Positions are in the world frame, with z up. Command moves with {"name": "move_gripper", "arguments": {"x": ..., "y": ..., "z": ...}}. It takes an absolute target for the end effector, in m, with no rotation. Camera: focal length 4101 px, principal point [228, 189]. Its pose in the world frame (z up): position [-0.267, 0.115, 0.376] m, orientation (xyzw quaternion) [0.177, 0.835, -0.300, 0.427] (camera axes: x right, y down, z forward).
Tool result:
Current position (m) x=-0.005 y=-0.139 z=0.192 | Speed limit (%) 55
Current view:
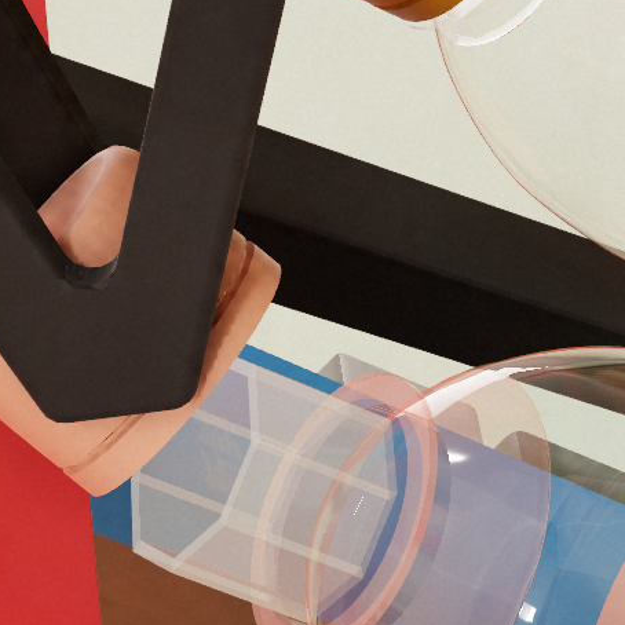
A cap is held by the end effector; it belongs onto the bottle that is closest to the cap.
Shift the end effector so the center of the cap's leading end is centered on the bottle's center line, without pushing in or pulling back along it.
{"name": "move_gripper", "arguments": {"x": 0.005, "y": -0.139, "z": 0.192}}
